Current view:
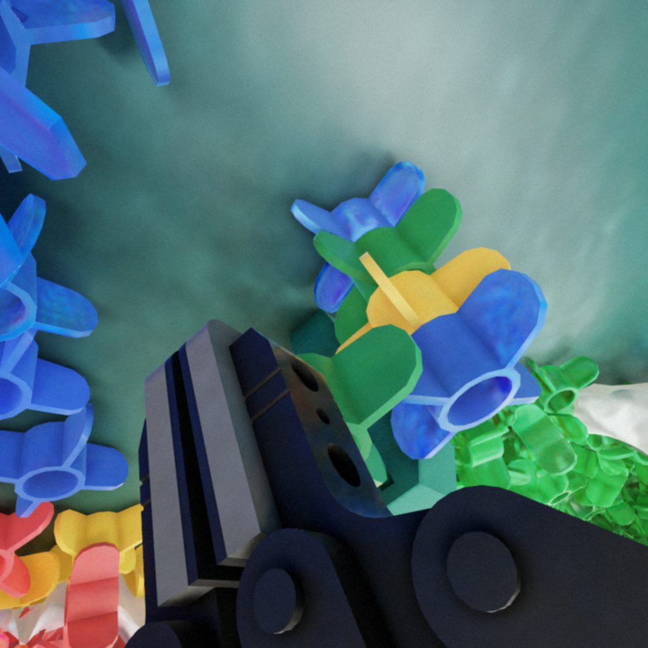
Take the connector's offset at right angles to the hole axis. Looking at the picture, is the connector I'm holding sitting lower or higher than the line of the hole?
lower

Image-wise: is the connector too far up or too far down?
Too far down

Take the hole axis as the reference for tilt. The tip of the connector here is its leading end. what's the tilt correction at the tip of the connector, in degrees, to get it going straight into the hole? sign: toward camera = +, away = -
-5°

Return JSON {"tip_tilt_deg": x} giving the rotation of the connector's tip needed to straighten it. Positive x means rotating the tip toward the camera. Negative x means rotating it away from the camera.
{"tip_tilt_deg": -5}

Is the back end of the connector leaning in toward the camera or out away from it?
away

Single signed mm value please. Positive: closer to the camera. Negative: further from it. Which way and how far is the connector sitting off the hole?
13.3

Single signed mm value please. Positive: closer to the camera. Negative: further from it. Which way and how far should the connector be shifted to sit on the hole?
-13.3

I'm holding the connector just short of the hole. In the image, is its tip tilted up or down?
Down

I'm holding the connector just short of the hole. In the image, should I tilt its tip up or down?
Up
